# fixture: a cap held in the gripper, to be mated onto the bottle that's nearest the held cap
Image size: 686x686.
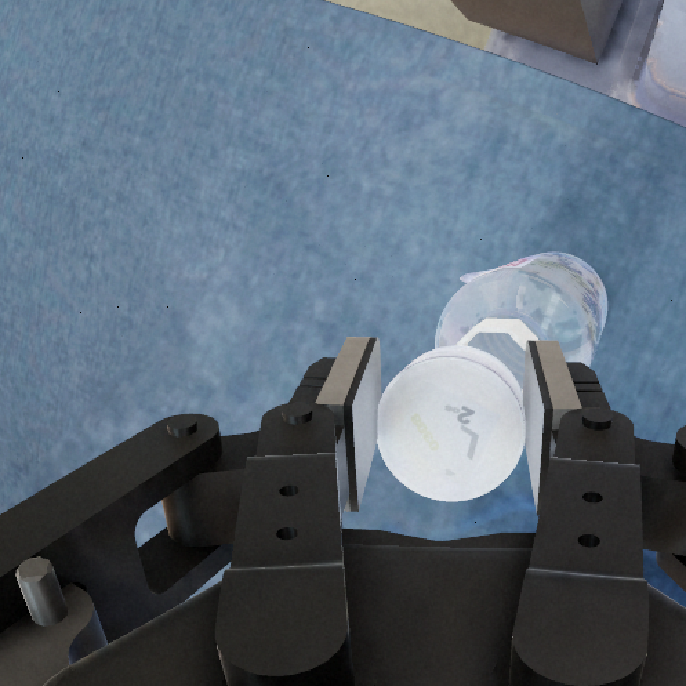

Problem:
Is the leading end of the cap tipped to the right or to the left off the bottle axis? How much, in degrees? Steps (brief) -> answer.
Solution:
Leading end at [457, 411]
20 mm back along its center line: [449, 429]
If it were straight, that would be at [435, 435]
The difference has a component of 13.8 px to the right
At about 4.43 px/mm, that's 13.8 / 4.43 = 3.1 mm
Its rear end leans asin(3.1 / 20) = 9° that way, so its leading end points to the left
=> left, 9 degrees

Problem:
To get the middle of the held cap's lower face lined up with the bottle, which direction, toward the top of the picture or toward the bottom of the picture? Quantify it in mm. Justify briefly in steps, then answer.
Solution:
Leading end at [457, 411], bottle at [490, 370]
Gap along the axis ≈ 36.9 mm
Pushed straight on, it lands at [488, 379]
Its miss has a component of 9.0 px toward the bottom of the picture
Scale that way ≈ 3.32 px/mm
Offset = 9.0 / 3.32 = 2.7 mm
=> up, 2.7 mm

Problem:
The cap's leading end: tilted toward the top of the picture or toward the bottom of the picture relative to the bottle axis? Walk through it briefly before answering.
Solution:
Leading end at [457, 411]
20 mm back along its center line: [449, 429]
If it were straight, that would be at [435, 435]
The difference has a component of 5.8 px toward the top of the picture
At about 4.37 px/mm, that's 5.8 / 4.37 = 1.3 mm
Its rear end leans asin(1.3 / 20) = 4° that way, so its leading end points toward the bottom of the picture
=> down
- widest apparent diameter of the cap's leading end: 134 px
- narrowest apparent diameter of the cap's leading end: 129 px
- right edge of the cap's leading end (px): [525, 413]
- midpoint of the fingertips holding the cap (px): [451, 391]
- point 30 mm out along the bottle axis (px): [467, 394]
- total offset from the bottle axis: 2.8 mm
